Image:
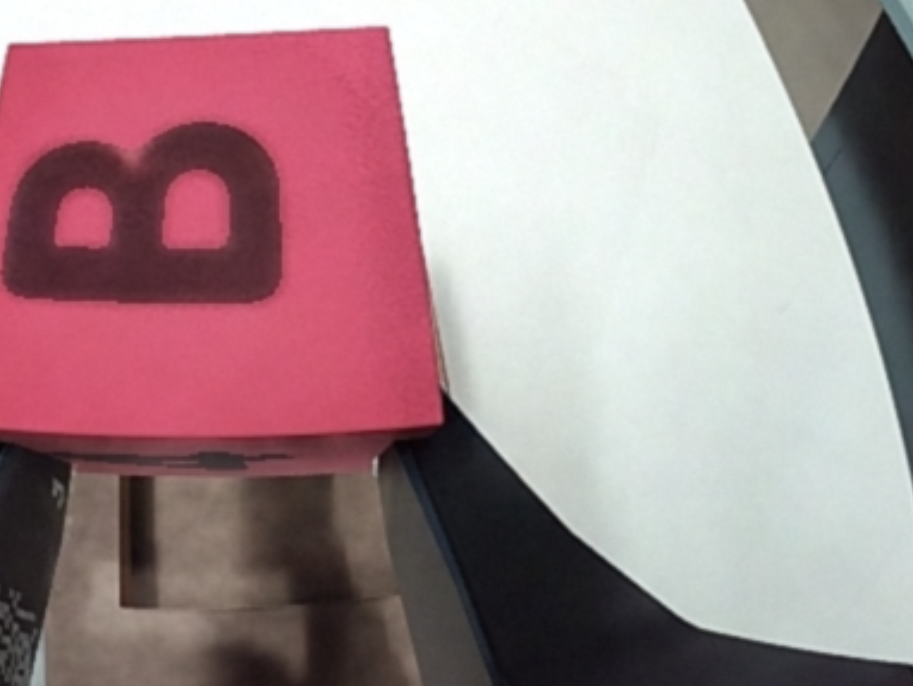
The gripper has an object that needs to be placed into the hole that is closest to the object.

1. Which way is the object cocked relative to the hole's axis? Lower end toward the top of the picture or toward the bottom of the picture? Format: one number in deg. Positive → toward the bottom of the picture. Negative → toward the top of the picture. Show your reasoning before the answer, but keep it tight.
Lower end at [227, 331]
50 mm back along its center line: [186, 210]
If it were straight, that would be at [190, 170]
The difference has a component of 39.1 px toward the bottom of the picture
At about 7.5 px/mm, that's 39.1 / 7.5 = 5.2 mm
Its back end leans asin(5.2 / 50) = 6° that way, so its lower end points toward the top of the picture
So: -6
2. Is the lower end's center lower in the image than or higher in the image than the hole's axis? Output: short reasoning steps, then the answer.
Lower end at [227, 331], hole at [254, 476]
Gap along the axis ≈ 37.4 mm
Pushed straight in, it lands at [243, 394]
Its miss has a component of 82.5 px toward the top of the picture
Scale that way ≈ 4.49 px/mm
Offset = 82.5 / 4.49 = 18.4 mm
So: Higher
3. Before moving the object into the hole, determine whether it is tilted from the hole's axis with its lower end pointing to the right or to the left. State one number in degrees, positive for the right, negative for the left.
0
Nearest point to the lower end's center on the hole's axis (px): [241, 435]
